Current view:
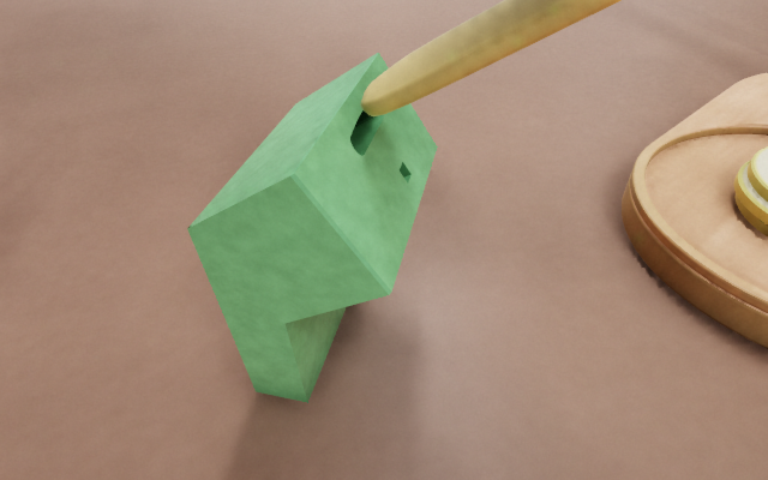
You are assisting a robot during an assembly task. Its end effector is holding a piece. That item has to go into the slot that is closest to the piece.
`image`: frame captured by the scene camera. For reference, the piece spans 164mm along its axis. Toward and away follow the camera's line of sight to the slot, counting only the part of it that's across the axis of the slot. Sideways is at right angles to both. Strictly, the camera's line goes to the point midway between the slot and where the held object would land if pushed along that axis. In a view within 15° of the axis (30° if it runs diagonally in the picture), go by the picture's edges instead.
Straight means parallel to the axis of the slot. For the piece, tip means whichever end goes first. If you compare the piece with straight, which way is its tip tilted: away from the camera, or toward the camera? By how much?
Away from the camera, 11 degrees
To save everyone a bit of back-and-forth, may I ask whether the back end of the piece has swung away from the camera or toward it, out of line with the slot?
Toward
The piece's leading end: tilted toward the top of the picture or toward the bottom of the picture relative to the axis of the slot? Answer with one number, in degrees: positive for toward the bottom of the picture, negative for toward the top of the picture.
-2
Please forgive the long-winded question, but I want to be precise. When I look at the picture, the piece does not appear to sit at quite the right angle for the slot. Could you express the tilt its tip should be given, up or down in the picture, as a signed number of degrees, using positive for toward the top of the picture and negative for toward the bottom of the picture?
-2°
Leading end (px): [369, 95]
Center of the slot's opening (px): [370, 120]
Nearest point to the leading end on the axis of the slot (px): [378, 115]
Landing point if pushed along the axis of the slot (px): [361, 99]
